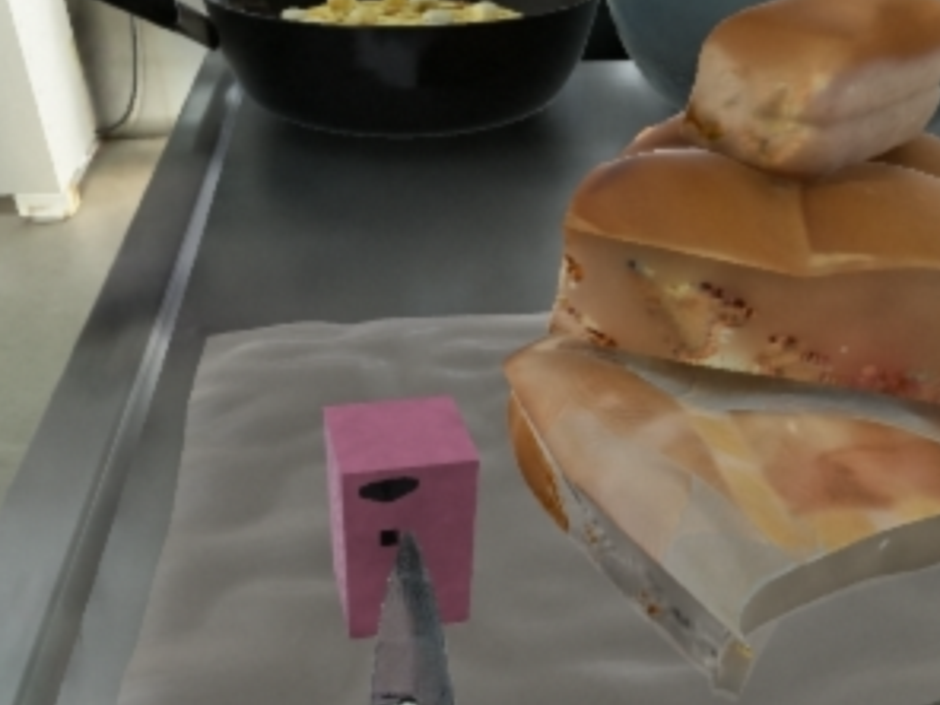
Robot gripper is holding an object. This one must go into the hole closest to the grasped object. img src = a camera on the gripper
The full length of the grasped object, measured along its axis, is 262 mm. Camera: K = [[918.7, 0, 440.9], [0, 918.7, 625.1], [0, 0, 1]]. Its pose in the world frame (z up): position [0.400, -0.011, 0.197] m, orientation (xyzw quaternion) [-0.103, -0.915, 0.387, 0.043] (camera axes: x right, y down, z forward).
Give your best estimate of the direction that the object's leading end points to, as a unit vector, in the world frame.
[-0.18, -0.98, -0.07]

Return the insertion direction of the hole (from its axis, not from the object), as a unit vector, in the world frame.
[0.00, -1.00, 0.00]

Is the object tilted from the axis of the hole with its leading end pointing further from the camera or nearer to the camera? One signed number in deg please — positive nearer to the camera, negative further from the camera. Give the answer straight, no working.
-6

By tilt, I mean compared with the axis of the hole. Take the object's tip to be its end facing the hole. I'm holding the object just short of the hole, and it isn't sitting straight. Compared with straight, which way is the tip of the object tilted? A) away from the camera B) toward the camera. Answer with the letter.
A

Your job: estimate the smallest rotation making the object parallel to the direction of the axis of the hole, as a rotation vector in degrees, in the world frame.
[-4, 0, 11]
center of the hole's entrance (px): (388, 490)
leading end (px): (409, 533)
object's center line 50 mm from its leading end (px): (411, 673)
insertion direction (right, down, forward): [-0.22, -0.68, 0.70]
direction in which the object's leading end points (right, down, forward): [-0.04, -0.64, 0.76]
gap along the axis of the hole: 18.5 mm
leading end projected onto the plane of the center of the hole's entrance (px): (394, 490)
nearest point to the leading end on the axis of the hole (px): (402, 534)
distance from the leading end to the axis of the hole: 1.6 mm
